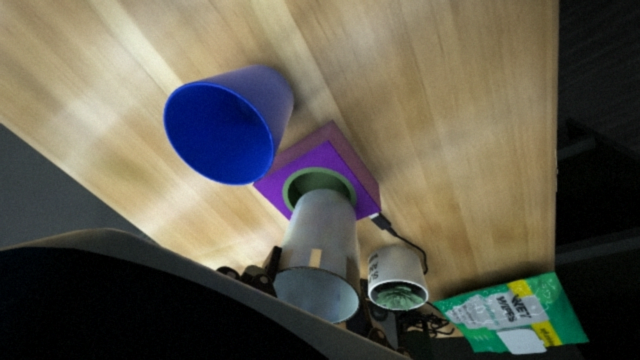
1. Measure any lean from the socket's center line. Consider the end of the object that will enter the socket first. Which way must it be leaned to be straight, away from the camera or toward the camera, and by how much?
Toward the camera, 5.2°

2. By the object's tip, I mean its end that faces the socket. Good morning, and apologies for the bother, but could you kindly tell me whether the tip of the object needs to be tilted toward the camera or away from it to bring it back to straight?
Toward

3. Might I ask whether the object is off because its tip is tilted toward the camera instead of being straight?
No

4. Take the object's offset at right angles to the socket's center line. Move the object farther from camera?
No

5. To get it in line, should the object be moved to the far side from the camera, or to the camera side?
To the camera side, 15 mm.

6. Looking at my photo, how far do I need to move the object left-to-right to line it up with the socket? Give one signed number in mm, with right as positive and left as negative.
-10 mm

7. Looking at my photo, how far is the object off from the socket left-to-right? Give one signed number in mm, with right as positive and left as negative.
+10 mm
